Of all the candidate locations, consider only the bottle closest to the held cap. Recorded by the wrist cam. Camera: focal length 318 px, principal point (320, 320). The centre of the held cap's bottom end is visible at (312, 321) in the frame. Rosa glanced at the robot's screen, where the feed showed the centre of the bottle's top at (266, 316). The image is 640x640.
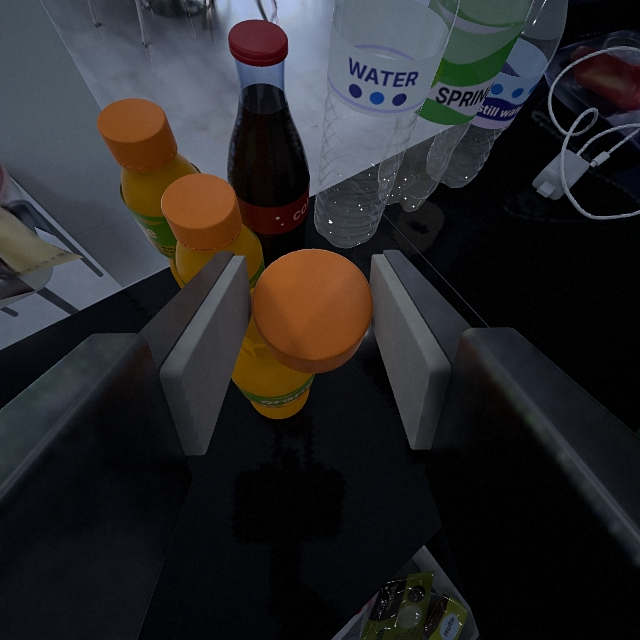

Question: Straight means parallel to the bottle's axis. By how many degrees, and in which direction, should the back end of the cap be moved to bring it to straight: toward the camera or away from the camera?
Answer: 4°, away from the camera
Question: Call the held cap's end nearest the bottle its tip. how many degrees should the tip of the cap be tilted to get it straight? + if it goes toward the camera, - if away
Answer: +4°
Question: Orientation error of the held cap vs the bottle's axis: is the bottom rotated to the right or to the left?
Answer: Right
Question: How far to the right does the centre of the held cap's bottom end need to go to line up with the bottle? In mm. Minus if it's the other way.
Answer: -15.8
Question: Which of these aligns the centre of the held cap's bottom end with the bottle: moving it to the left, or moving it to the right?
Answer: Left
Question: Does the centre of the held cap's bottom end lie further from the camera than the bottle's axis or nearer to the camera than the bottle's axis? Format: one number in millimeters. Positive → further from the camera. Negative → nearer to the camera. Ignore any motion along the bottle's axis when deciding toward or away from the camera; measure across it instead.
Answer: -12.0
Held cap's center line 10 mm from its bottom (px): (312, 310)
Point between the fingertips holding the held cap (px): (309, 284)
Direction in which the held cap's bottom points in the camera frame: [-0.02, 0.32, 0.95]
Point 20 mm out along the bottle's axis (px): (262, 291)
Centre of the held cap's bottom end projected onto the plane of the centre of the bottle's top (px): (309, 344)
